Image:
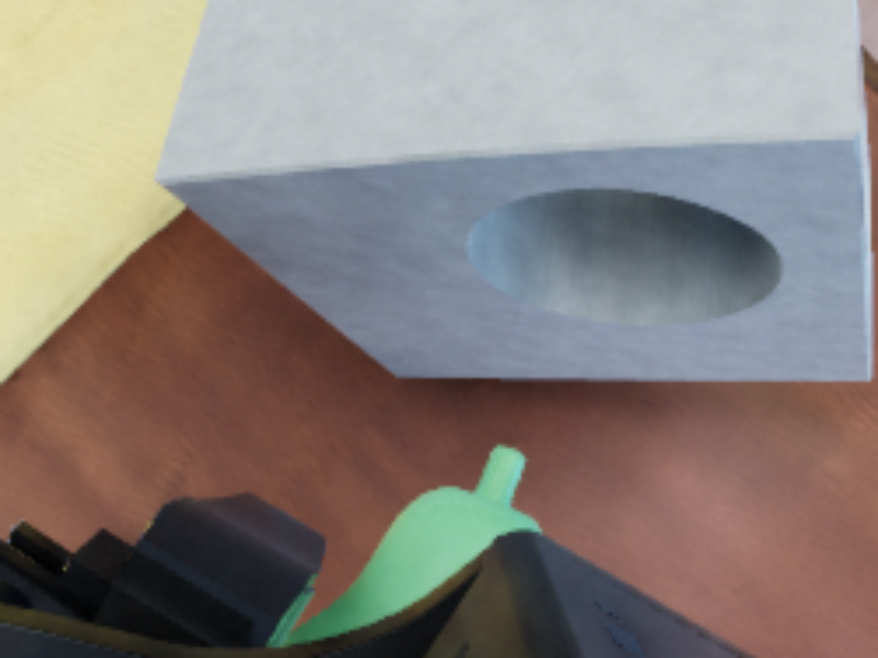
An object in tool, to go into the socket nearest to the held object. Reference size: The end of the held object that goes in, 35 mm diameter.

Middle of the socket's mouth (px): x=623, y=265
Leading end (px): x=511, y=450
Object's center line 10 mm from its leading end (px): x=482, y=525
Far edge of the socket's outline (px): x=611, y=323
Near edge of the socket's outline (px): x=637, y=190
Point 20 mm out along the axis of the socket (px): x=609, y=416
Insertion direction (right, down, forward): [0.13, -0.94, 0.32]
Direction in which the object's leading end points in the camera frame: [0.37, -0.91, 0.20]
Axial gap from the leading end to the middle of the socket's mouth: 24.4 mm
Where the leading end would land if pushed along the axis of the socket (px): x=533, y=270

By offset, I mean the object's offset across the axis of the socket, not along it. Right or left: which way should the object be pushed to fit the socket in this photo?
It should be pushed to the right.

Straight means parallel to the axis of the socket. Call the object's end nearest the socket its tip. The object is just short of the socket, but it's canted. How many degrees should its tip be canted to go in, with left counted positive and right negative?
+14°

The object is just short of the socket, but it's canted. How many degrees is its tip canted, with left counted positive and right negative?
-14°

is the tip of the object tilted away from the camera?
no

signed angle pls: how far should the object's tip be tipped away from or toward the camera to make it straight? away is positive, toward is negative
+6°

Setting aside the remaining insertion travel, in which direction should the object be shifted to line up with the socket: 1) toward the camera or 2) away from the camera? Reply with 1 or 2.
1
